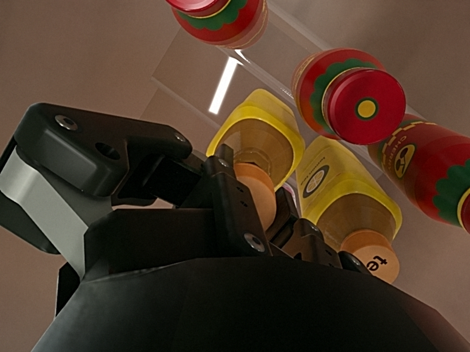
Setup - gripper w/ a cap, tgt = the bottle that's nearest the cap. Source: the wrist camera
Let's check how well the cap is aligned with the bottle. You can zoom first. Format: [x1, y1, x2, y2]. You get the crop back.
[170, 110, 310, 250]
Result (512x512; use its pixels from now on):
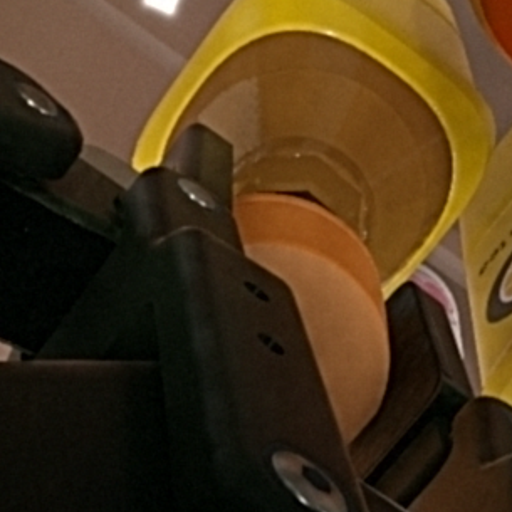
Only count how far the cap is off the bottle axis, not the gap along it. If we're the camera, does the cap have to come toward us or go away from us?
away from us
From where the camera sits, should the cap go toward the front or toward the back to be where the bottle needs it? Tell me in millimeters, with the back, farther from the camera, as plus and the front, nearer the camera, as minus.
+4 mm
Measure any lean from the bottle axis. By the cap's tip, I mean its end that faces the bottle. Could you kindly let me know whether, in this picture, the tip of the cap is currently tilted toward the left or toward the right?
The tip is tilted toward the left.
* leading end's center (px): (265, 302)
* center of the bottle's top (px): (283, 256)
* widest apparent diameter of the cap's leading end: 233 px
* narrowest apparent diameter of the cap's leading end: 217 px
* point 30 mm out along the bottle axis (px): (265, 326)
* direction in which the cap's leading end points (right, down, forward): [0.04, -0.31, 0.95]
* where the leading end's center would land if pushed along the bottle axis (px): (284, 233)
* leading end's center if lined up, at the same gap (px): (264, 328)
